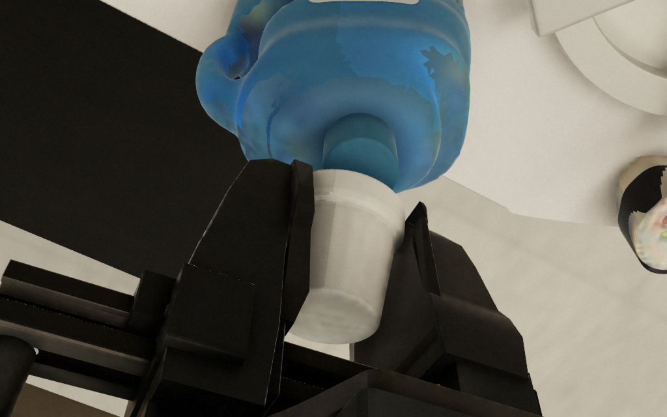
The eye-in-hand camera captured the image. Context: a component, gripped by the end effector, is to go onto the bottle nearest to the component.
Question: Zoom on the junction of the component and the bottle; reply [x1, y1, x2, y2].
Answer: [200, 60, 490, 350]
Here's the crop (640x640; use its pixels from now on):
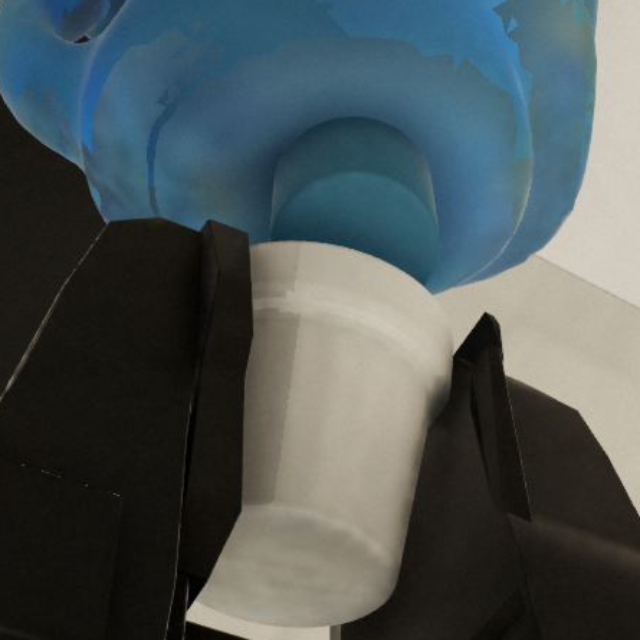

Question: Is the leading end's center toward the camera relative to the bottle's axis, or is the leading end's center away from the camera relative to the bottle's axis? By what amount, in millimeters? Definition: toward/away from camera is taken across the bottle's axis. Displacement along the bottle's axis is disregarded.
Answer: away, 4 mm

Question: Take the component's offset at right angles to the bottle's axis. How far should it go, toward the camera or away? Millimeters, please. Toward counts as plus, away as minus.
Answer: +4 mm

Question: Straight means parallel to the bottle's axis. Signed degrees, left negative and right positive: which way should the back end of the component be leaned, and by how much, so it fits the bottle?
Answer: +7°

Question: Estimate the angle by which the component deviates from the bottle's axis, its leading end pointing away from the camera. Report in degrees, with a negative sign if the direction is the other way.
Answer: -20
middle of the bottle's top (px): [354, 249]
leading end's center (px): [311, 332]
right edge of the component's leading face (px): [454, 343]
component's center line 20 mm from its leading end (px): [282, 529]
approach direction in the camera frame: [0.01, -0.52, 0.86]
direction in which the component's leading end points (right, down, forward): [0.12, -0.78, 0.62]
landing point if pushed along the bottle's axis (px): [311, 289]
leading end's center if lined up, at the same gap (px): [356, 291]
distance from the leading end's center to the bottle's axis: 6 mm
